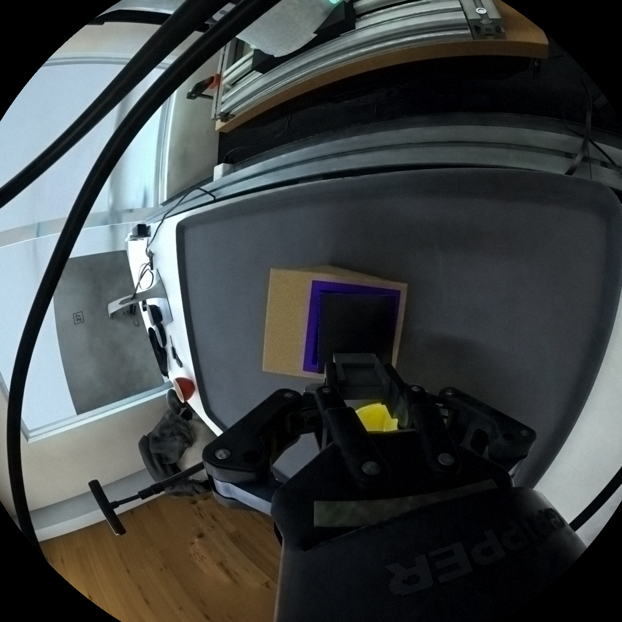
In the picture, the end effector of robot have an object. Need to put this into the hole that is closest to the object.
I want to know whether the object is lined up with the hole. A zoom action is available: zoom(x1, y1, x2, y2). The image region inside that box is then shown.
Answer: zoom(290, 250, 440, 400)
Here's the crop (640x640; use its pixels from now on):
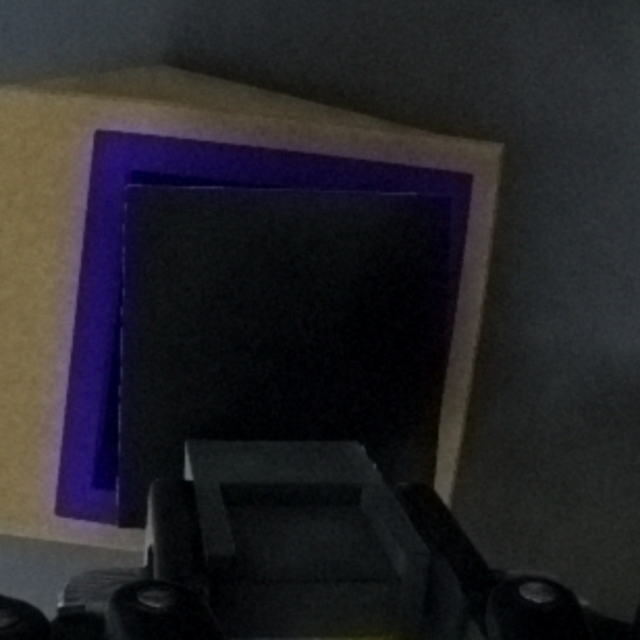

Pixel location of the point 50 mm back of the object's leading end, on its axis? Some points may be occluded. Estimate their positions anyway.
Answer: [336, 448]

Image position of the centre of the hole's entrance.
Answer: [263, 351]

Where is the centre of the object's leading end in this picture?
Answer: [282, 357]

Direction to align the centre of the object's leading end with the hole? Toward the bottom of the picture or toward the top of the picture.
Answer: Down

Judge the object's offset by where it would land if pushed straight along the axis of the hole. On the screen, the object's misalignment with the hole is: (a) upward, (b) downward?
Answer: (a) upward

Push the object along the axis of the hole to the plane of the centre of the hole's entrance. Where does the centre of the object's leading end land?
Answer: [275, 344]

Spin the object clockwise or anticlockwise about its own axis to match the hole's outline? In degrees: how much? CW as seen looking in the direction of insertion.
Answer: Clockwise, 5 deg

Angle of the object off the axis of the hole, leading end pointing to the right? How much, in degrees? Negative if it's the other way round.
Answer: -3

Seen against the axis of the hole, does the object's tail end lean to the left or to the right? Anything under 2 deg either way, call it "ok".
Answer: Right

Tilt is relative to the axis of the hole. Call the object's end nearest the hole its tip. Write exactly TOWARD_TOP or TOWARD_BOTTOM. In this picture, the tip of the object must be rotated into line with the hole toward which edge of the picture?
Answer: TOWARD_BOTTOM

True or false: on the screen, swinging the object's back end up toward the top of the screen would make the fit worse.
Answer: False

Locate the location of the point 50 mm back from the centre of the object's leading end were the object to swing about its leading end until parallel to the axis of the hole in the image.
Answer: [317, 425]

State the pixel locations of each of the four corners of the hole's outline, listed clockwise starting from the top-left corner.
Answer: [126, 169], [436, 205], [389, 520], [90, 489]

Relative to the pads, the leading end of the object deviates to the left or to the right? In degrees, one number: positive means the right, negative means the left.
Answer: 0

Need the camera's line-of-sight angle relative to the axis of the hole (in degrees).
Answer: 11 deg

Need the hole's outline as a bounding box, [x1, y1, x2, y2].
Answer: [90, 169, 436, 520]

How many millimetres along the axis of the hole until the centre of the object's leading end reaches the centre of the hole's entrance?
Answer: Unclear from nearly end-on: probably 5 to 27 mm. A side view would settle it.

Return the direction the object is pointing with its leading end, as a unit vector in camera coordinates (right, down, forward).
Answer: [0.03, -0.16, 0.99]

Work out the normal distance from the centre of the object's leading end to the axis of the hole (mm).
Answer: 3 mm
